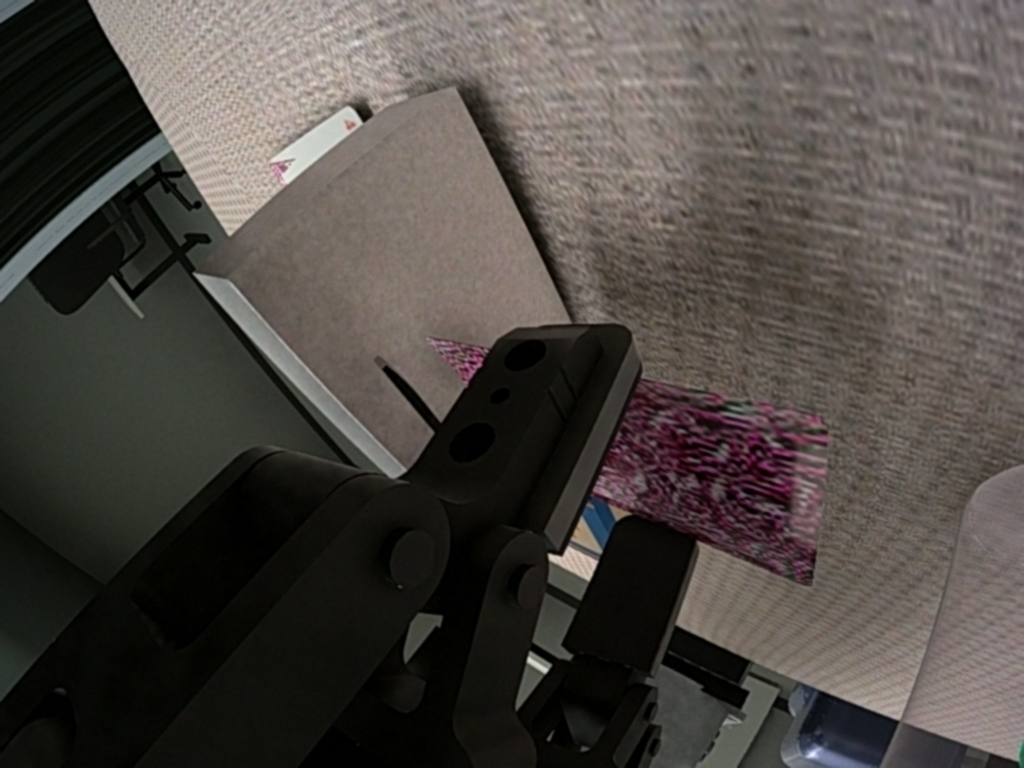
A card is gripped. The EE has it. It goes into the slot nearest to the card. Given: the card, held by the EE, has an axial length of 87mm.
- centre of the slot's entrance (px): (443,434)
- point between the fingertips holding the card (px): (626,463)
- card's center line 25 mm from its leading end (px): (554,435)
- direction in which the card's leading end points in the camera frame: [-0.69, -0.20, 0.70]
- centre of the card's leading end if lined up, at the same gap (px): (470,446)
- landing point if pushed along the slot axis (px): (456,400)
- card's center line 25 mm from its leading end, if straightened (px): (558,437)
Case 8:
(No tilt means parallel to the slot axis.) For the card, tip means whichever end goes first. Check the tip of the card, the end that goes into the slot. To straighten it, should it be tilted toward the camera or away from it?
Toward the camera
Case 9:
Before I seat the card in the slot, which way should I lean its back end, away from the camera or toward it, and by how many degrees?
Away from the camera, by 3.9 degrees.
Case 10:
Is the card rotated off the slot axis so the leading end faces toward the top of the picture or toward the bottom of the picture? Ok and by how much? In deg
0.1° up
